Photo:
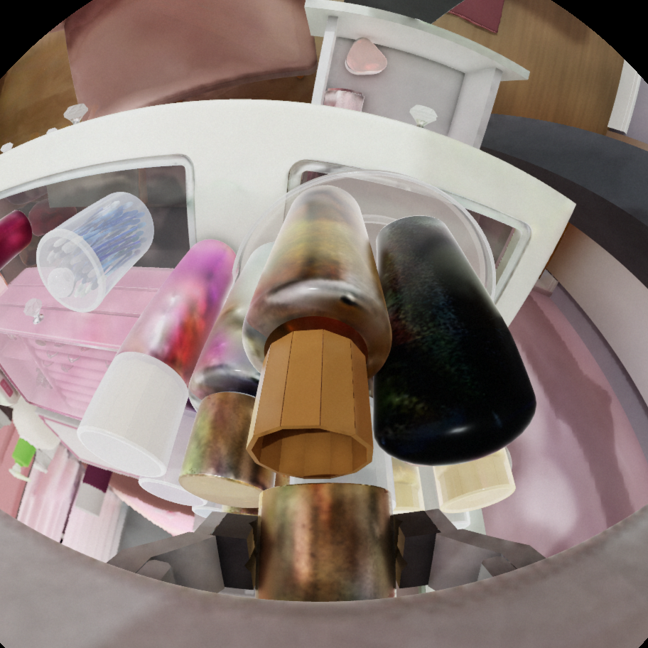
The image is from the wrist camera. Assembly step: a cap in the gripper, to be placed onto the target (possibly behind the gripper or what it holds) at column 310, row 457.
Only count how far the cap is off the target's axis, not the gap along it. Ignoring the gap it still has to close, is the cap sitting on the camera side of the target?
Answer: No
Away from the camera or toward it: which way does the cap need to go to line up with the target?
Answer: toward
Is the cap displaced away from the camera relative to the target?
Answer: Yes
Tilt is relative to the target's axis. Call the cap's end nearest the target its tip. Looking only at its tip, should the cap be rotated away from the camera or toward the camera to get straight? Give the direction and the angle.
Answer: Away from the camera, 5°
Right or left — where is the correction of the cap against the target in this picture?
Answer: Left
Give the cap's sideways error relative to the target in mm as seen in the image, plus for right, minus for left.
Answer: +5 mm
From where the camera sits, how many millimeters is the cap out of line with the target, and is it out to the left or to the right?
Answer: 5 mm, to the right
